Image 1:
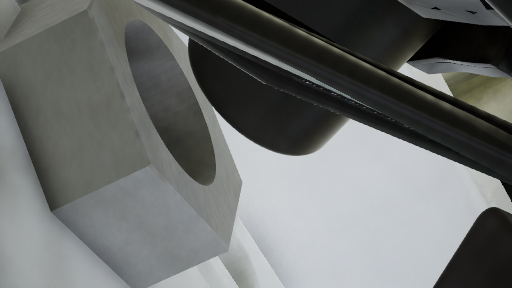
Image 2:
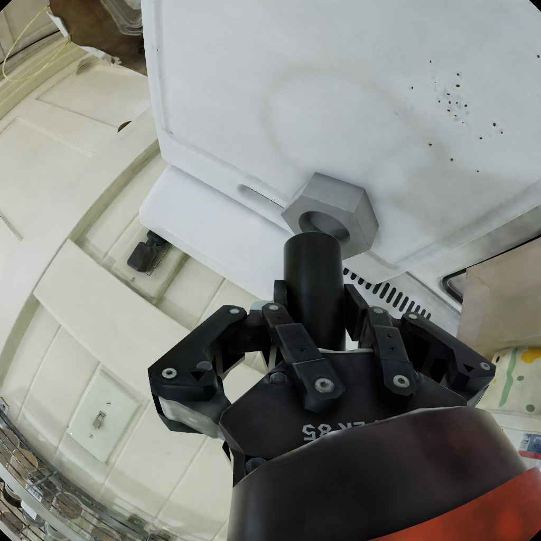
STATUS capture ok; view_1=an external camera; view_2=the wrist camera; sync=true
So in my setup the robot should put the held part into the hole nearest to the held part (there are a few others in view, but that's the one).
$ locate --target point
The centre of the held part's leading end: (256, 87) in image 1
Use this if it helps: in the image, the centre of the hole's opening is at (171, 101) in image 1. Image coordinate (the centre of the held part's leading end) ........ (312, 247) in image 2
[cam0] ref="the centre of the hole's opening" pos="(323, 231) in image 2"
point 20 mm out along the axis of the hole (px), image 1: (245, 66)
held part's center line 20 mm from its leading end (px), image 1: (308, 34)
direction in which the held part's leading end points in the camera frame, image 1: [-0.60, 0.58, 0.55]
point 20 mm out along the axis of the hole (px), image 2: (313, 251)
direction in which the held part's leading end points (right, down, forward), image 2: [0.05, -0.89, 0.46]
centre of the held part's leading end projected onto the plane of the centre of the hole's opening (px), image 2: (323, 225)
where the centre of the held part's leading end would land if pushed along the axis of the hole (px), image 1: (177, 125)

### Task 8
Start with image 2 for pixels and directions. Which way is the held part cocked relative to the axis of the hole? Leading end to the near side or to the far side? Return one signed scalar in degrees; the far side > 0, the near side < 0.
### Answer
7

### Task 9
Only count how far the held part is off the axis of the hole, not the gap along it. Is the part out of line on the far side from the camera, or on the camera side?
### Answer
On the camera side, 6.8 mm.

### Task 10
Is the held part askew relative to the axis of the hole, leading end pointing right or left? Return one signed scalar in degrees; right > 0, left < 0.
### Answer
-25
